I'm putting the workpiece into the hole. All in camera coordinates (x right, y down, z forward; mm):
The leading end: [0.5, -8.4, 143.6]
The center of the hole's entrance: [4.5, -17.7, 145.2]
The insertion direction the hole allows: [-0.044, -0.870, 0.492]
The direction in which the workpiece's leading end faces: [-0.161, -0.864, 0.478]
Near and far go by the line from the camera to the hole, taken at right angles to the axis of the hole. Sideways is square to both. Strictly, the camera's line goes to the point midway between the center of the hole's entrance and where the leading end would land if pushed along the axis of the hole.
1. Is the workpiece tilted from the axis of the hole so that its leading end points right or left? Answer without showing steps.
left
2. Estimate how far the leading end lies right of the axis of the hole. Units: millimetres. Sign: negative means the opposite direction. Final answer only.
-4.6
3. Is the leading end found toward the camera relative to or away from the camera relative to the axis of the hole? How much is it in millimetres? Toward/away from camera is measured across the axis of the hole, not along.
away, 3.0 mm
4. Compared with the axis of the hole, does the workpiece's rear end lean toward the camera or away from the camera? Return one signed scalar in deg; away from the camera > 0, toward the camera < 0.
1
